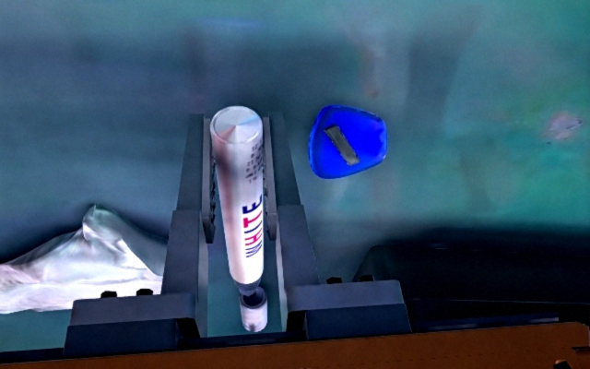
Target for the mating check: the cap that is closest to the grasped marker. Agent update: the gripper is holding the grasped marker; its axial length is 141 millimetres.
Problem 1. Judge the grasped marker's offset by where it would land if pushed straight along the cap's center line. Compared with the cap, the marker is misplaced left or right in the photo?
Left

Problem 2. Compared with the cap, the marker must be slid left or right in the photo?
Right

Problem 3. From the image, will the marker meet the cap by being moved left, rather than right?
No

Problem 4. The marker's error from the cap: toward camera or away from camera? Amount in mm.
Toward camera, 2.5 mm.

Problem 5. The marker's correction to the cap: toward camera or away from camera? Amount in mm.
Away from camera, 2.5 mm.

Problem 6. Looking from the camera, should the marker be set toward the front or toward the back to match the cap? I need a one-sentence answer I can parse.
It should be set toward the back.

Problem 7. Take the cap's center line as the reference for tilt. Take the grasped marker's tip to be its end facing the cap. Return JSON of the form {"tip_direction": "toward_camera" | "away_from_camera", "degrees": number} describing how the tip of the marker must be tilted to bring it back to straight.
{"tip_direction": "toward_camera", "degrees": 9}

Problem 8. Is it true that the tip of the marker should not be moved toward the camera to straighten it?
No

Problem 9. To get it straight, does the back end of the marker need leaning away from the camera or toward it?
Away from the camera
